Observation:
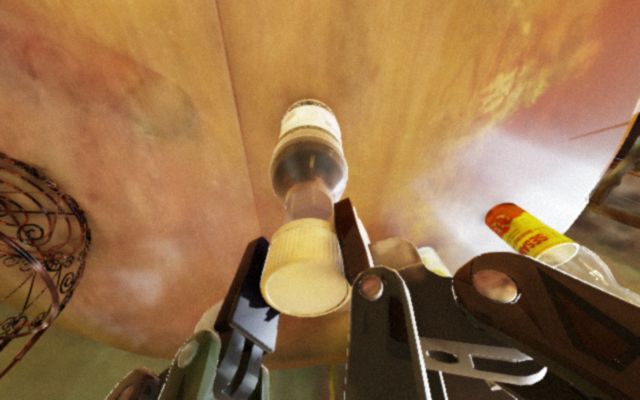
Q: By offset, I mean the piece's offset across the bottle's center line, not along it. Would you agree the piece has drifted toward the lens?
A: No
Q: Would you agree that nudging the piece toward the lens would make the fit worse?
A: No
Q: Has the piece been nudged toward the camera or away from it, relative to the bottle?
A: Away from it
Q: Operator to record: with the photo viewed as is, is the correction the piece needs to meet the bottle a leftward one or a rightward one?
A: Rightward
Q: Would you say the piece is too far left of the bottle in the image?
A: Yes
